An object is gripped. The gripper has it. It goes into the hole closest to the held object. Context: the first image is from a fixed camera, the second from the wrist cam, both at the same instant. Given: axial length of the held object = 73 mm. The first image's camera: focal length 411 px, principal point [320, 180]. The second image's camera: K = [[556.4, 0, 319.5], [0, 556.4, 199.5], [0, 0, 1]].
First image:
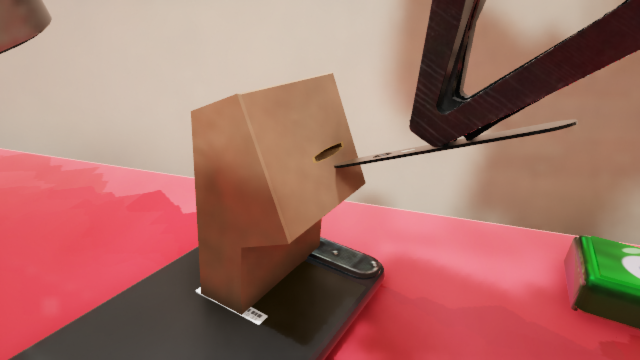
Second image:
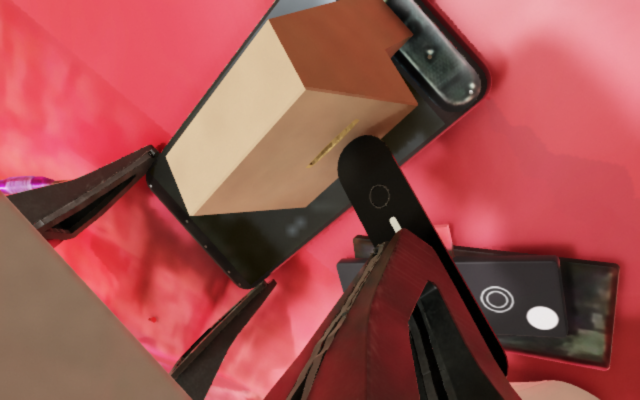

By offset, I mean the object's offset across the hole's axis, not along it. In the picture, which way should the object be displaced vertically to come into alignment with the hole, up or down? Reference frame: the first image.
Up

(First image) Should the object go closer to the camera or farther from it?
Closer
